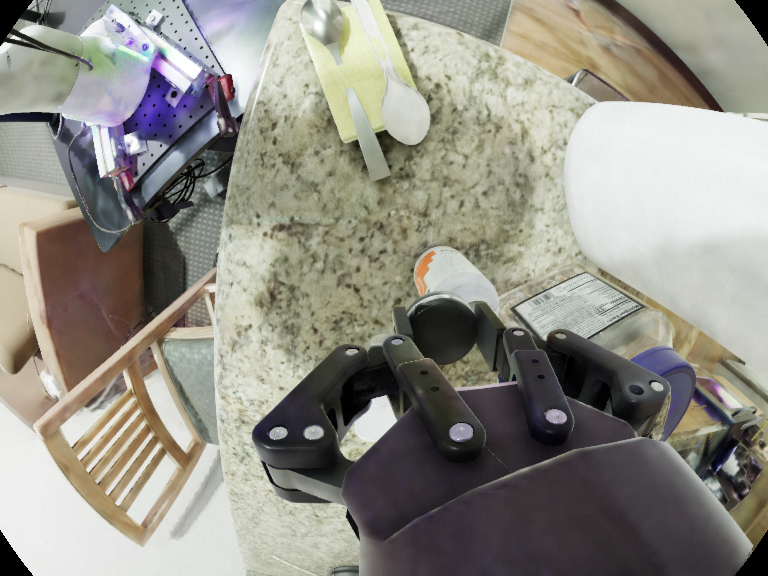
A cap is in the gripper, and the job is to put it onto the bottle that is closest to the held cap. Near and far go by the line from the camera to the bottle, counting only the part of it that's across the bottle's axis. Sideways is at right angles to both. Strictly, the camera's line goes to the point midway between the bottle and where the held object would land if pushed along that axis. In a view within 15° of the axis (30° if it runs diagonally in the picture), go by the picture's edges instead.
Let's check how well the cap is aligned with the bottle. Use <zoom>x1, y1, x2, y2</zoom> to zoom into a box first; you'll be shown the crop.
<zoom>310, 190, 550, 430</zoom>
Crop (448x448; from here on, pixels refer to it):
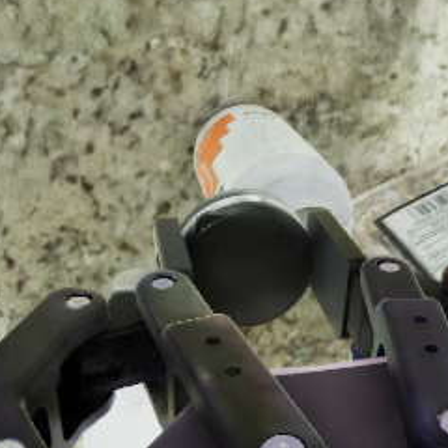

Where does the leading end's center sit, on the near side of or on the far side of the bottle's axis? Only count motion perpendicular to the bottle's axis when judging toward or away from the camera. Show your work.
Leading end at (239, 248), bottle at (307, 251)
Gap along the axis ≈ 9.7 mm
Pushed straight on, it lands at (233, 234)
Its miss has a component of 50.7 px to the near side
Scale that way ≈ 2.66 px/mm
Offset = 50.7 / 2.66 = 19.1 mm
Final answer: near side

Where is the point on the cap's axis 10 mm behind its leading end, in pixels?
(244, 265)

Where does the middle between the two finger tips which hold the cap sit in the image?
(240, 246)

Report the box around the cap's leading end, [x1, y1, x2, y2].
[172, 187, 303, 304]

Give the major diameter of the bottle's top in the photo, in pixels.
96 px

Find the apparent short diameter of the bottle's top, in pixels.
79 px

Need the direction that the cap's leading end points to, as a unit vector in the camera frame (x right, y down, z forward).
[0.00, -0.37, 0.93]

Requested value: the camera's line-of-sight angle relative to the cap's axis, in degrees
30°

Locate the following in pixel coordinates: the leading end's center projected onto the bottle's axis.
(316, 265)
